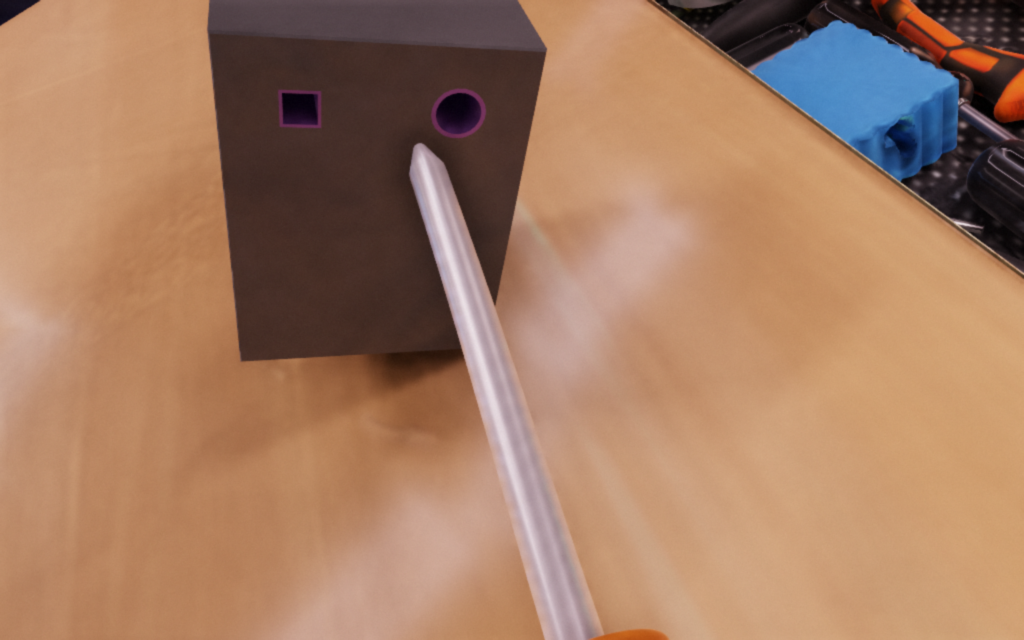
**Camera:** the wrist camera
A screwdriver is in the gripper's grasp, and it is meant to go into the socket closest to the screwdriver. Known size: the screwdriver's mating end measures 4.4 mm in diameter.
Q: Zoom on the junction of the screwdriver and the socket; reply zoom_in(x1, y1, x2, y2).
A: zoom_in(210, 0, 570, 360)
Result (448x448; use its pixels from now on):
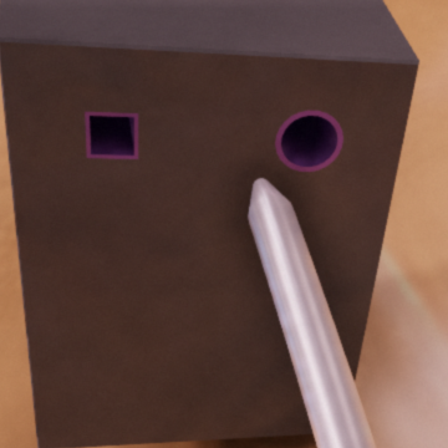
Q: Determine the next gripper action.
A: Tilt the screwdriver's rear end 8° to the near side, pivoting on its leading end. Move the screwdriver 6.1 mm right and 3.7 mm to the far side. Then guide it straight in.
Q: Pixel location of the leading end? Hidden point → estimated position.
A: (260, 184)
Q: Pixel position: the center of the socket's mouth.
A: (309, 141)
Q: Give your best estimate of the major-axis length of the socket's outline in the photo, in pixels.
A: 57 px
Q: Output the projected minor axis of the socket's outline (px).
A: 50 px
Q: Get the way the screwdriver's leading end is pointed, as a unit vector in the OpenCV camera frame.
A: [-0.28, -0.76, 0.58]
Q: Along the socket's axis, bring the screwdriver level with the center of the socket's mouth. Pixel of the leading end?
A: (244, 130)
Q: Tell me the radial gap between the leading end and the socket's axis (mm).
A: 7.2 mm
